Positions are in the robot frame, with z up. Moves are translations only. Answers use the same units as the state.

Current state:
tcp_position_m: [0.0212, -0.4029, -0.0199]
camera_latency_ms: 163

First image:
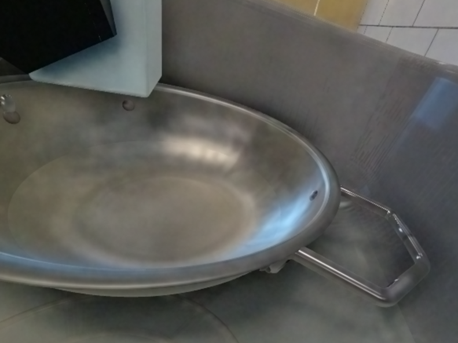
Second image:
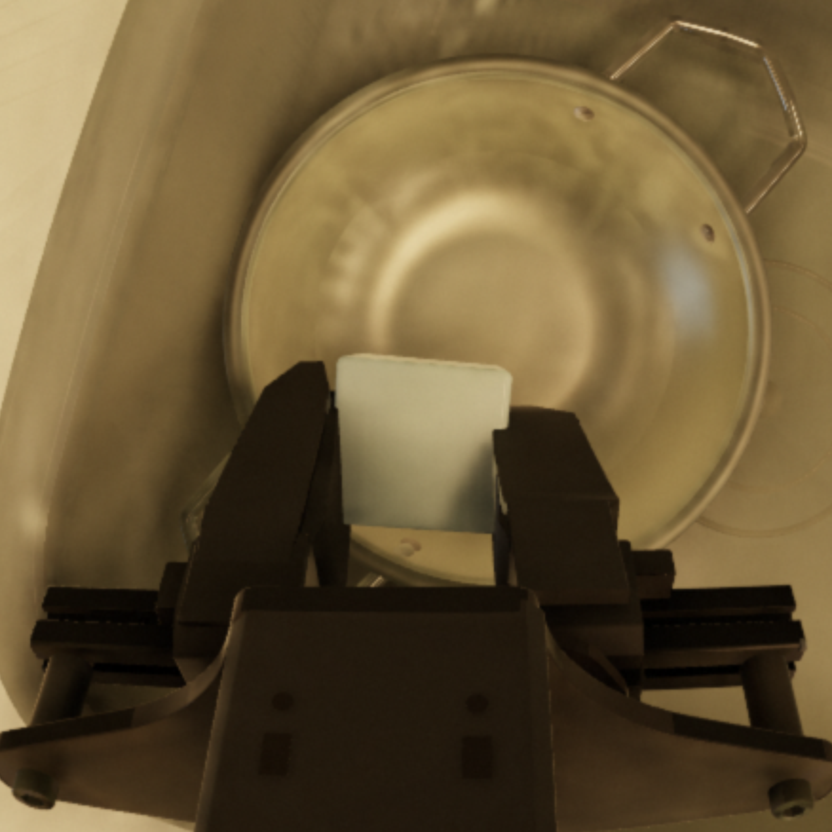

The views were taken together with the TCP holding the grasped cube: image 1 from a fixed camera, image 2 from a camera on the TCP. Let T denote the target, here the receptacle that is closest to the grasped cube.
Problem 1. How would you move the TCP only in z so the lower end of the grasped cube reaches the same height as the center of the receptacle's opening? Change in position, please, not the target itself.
[0.0000, 0.0000, -0.0081]
